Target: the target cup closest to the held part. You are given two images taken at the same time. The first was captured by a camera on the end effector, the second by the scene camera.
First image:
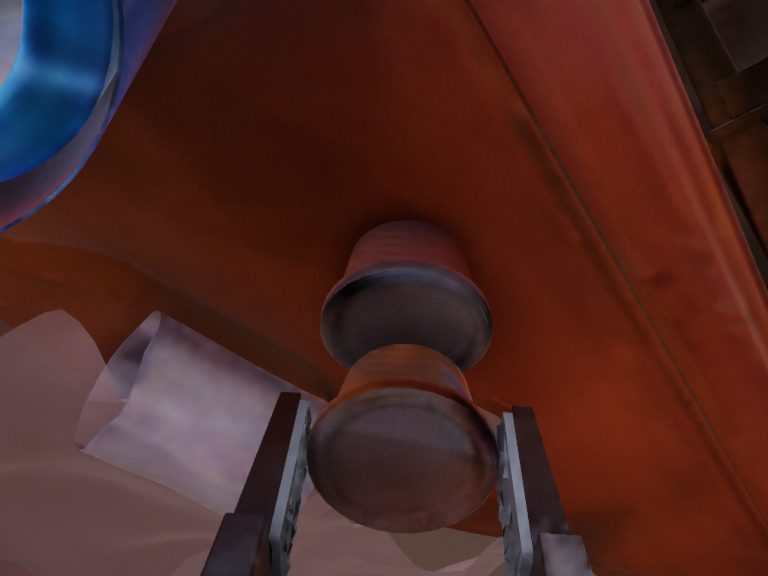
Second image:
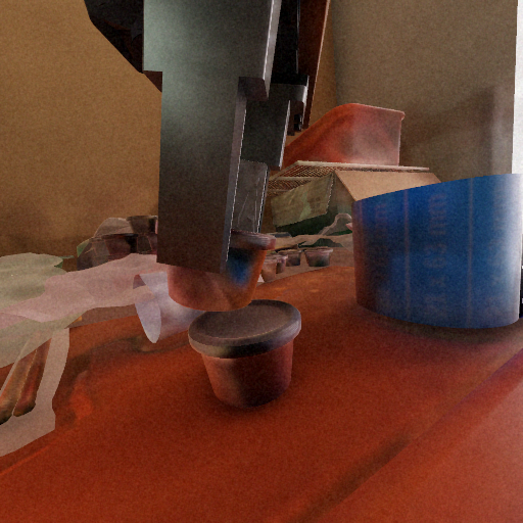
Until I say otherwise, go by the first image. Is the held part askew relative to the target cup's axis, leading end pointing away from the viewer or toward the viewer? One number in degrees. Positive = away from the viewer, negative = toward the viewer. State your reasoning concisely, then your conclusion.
If it were straight, the held part would be seen about 52° from end-on
It's seen about 38° from end-on
Its tail end leans 52 - 38 = 14° toward the viewer, so its leading end points away from the viewer
=> 14

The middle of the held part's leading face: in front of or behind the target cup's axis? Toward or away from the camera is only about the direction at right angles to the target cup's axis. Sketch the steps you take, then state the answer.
The first image: leading end at [405, 393], target cup at [405, 335]
The second image: leading end at [212, 296], target cup at [244, 315]
Let g be the gap along the axis, d the offset away from the first image's camera, and s the offset to the right in the first image
s ≈ 0.4 mm
In the first image it looks 13.8 mm out along the axis: 0.74 g + 0.67 d = 13.8
In the second image it looks -11.4 mm across the axis (right is positive): -0.97 d - 0.23 s = -11.4
Solving: g = 8.1 mm, d = 11.7 mm
=> behind
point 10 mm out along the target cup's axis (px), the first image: [404, 368]
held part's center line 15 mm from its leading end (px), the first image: [403, 434]
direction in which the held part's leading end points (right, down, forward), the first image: [0.05, -0.50, 0.86]
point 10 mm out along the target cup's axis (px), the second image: [241, 289]
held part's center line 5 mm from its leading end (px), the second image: [213, 283]
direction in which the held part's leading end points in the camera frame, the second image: [-0.15, 0.98, 0.14]
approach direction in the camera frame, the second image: [0.10, 0.99, 0.12]
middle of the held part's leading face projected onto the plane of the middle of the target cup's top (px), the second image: [214, 317]
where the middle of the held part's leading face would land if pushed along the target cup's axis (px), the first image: [406, 367]
